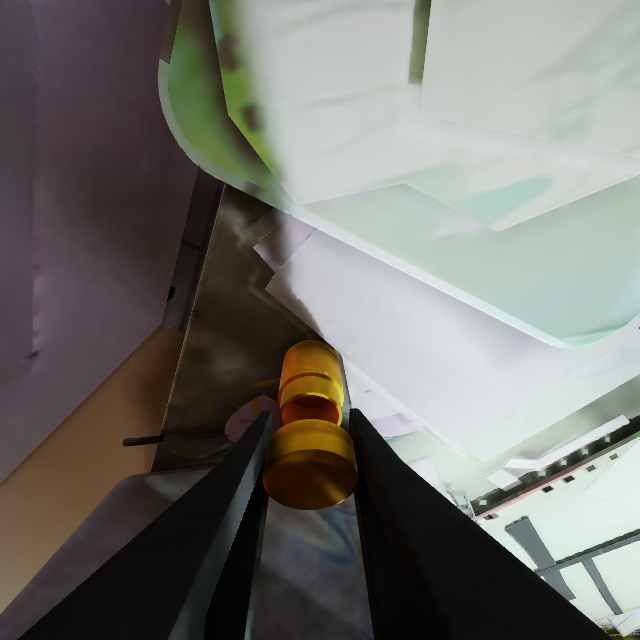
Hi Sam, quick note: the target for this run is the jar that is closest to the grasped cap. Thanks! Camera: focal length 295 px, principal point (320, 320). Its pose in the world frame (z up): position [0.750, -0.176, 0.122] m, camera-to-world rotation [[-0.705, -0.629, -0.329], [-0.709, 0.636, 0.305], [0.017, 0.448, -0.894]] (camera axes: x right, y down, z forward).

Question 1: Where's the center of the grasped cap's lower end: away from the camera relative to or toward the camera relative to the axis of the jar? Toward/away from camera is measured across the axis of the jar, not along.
Toward
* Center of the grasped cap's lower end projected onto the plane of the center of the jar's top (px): (311, 412)
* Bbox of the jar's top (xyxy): [278, 392, 342, 439]
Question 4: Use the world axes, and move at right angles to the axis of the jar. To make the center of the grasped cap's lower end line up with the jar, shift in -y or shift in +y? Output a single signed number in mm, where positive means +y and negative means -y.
1.9
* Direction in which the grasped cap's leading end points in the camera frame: [-0.03, -0.45, 0.89]
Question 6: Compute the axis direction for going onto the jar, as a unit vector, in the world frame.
[0.00, 0.00, -1.00]
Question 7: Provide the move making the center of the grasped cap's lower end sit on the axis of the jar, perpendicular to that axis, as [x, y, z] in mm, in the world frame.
[-1.5, 1.9, 0.0]
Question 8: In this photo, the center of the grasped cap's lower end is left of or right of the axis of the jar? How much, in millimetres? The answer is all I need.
0.2 mm right
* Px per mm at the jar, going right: 2.6
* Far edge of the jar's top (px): (310, 440)
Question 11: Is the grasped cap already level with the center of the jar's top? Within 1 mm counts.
No
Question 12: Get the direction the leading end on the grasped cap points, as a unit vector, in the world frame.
[0.01, 0.01, -1.00]
